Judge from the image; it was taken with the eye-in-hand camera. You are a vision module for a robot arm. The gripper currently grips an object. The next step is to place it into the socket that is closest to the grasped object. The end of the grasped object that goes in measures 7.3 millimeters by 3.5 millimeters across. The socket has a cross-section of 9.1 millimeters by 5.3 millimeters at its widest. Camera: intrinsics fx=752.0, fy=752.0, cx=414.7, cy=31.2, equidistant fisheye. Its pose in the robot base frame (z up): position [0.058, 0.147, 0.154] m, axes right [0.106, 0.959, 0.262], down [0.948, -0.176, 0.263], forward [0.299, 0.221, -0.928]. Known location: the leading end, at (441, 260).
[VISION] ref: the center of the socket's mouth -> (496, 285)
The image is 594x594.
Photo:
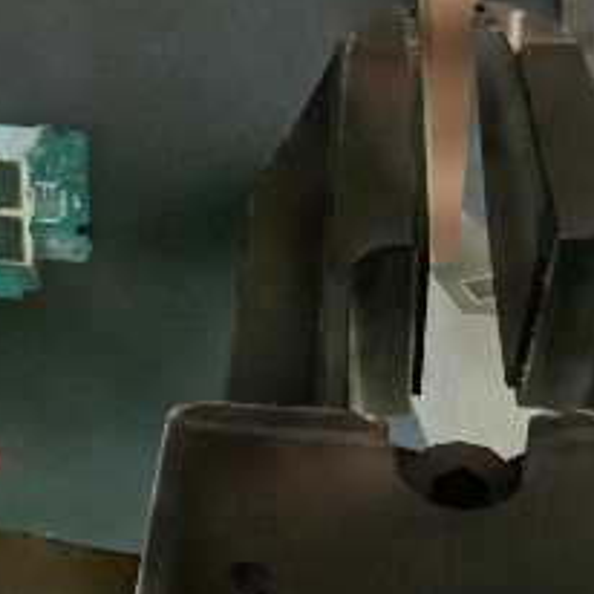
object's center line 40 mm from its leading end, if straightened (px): (446, 21)
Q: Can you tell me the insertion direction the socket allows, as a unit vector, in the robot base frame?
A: [0.99, -0.12, 0.00]
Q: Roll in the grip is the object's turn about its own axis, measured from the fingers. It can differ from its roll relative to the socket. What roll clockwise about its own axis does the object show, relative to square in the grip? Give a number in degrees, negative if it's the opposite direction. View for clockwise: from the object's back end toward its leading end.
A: -28
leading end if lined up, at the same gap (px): (497, 276)
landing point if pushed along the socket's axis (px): (440, 268)
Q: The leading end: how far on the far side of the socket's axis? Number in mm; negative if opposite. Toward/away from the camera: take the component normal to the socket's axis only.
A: 4.1
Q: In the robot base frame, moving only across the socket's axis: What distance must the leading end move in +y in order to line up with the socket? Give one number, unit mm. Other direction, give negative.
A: 7.0
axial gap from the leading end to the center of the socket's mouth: 1.7 mm
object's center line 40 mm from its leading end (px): (448, 20)
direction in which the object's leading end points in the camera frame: [-0.01, 0.97, 0.26]
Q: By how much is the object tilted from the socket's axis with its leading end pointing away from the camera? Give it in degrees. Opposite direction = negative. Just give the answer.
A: -1
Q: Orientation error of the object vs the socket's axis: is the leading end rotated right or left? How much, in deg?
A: 0°
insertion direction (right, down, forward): [-0.01, 0.96, 0.27]
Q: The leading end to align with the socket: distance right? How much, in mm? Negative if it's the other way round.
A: 9.1
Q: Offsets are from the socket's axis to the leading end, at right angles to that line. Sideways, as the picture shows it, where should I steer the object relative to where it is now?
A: Further right
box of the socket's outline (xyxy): [463, 270, 529, 300]
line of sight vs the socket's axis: 55°
